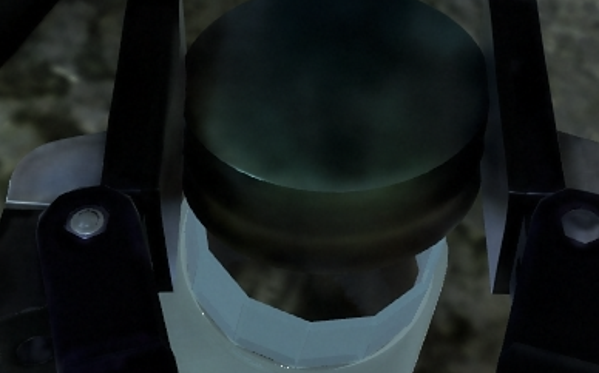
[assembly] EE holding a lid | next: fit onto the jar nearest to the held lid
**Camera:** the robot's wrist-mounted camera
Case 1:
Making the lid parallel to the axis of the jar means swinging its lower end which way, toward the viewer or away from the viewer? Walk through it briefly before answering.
Lower end at [331, 157]
10 mm back along its center line: [332, 106]
If it were straight, that would be at [344, 117]
The difference has a component of 8.8 px away from the viewer
At about 5.66 px/mm, that's 8.8 / 5.66 = 1.6 mm
Its upper end leans asin(1.6 / 10) = 9° that way, so its lower end points toward the viewer
Answer: Away
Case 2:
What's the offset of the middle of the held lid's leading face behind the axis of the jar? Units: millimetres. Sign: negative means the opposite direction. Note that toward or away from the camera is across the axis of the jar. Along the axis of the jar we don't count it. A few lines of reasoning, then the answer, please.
Lower end at [331, 157], jar at [320, 213]
Gap along the axis ≈ 10.8 mm
Pushed straight on, it lands at [319, 196]
Its miss has a component of 15.9 px away from the viewer
Scale that way ≈ 5.54 px/mm
Offset = 15.9 / 5.54 = 2.9 mm
Answer: 2.9
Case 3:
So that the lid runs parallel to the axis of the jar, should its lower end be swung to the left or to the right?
Left
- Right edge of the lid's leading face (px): [485, 182]
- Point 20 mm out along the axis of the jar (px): [344, 138]
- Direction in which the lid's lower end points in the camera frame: [-0.02, 0.76, 0.64]
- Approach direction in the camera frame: [-0.20, 0.61, 0.77]
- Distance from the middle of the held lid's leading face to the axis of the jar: 3.0 mm
